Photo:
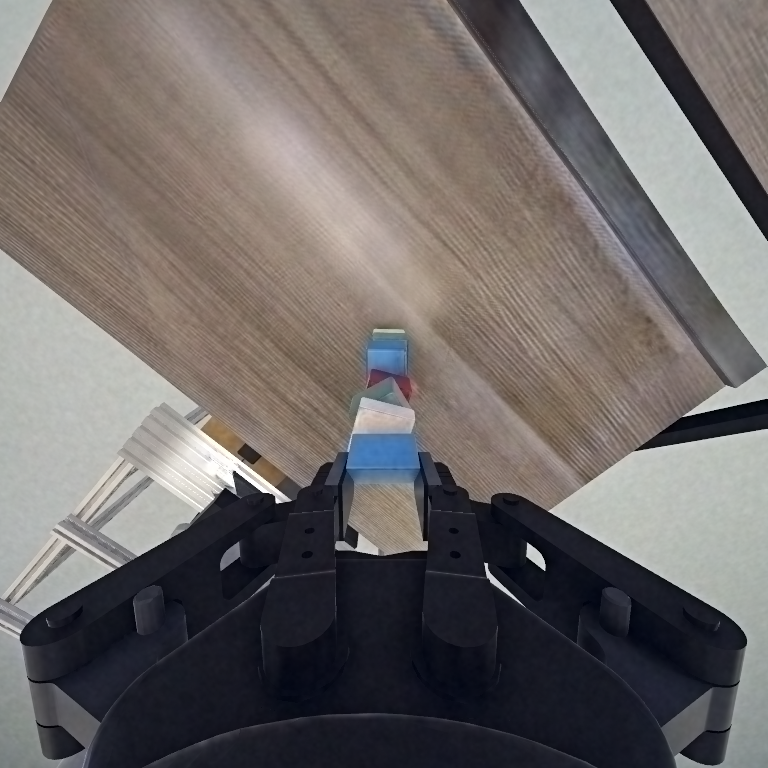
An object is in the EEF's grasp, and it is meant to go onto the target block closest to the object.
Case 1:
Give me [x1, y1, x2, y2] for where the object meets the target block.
[330, 360, 480, 510]
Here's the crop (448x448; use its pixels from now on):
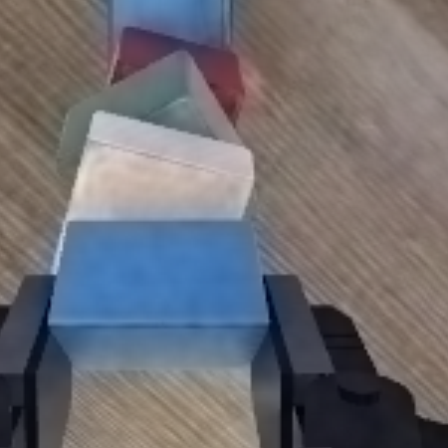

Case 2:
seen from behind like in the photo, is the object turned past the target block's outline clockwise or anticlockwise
anticlockwise

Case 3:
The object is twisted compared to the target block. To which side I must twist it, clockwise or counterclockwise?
Clockwise

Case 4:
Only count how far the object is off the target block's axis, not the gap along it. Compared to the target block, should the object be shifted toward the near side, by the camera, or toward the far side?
Toward the near side, 2.1 mm.

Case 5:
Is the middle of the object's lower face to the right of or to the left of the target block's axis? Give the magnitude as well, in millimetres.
right, 2.1 mm

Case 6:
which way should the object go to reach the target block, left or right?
left

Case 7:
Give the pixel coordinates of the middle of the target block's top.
[151, 230]

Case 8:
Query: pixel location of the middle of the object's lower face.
[161, 292]

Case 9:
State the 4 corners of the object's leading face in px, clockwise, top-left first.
[67, 215], [253, 214], [249, 365], [74, 365]

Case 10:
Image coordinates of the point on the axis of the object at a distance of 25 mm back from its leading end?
[159, 390]

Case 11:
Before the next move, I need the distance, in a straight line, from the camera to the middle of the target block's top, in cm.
18.0 cm

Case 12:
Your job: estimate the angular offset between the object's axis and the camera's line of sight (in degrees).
32 degrees

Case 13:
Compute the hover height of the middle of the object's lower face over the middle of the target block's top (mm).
17.4 mm

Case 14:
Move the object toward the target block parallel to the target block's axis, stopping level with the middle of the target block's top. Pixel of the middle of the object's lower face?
[162, 241]
